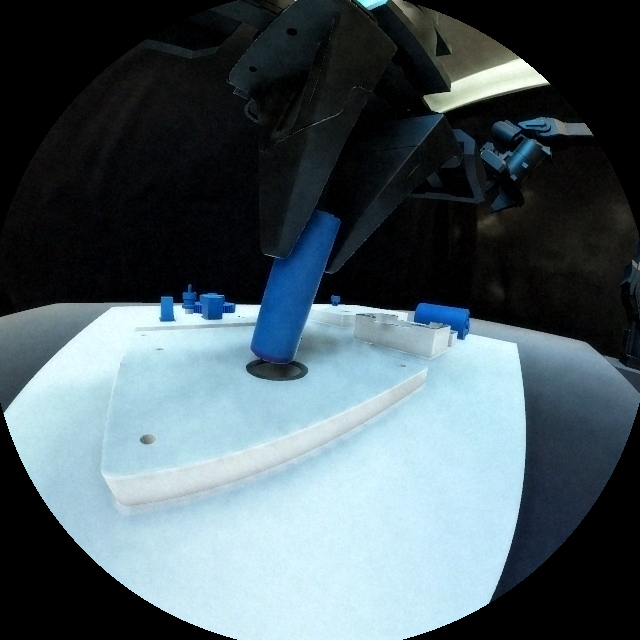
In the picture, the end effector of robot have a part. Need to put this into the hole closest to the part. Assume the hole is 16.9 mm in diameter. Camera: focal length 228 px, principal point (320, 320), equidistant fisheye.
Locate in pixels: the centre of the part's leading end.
(272, 352)
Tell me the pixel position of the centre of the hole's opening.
(277, 368)
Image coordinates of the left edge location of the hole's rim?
(252, 366)
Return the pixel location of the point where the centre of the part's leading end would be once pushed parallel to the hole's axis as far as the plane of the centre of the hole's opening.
(271, 366)
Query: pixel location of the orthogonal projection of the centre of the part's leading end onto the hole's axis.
(277, 354)
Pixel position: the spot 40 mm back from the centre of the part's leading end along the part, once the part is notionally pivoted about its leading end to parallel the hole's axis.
(280, 236)
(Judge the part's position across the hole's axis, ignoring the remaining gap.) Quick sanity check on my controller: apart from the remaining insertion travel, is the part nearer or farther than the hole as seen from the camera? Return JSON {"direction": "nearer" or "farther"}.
{"direction": "farther"}
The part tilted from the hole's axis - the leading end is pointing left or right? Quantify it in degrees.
left, 13°
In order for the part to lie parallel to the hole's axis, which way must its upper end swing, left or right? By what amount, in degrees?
left, 13°
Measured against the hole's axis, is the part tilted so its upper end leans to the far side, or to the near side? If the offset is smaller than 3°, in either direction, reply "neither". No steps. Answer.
near side
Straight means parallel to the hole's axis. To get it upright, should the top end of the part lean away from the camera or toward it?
away
